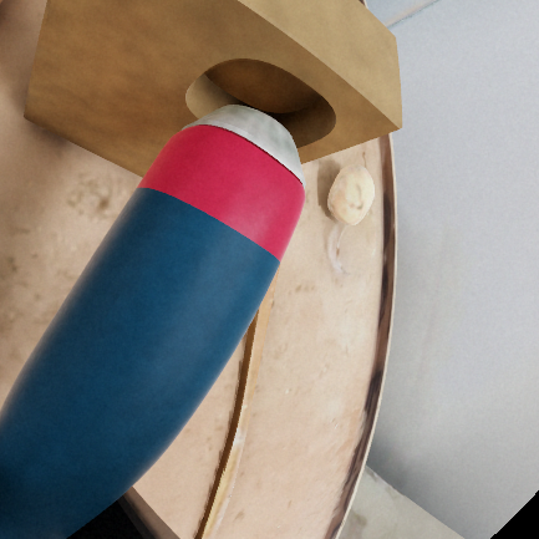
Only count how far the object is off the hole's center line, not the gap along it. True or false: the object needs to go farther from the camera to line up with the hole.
True
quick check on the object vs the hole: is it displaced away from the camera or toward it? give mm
toward the camera, 4.0 mm
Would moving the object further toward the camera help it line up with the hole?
No
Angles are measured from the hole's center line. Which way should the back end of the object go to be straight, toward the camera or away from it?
Toward the camera, by 6°.
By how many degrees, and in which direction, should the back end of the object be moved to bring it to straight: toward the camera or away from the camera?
6°, toward the camera
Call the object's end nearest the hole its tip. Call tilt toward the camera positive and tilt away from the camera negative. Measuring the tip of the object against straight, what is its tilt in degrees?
+6°
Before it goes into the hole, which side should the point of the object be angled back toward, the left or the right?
It should be angled back toward the left.
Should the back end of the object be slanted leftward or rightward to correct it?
It should be slanted rightward.
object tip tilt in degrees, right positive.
12
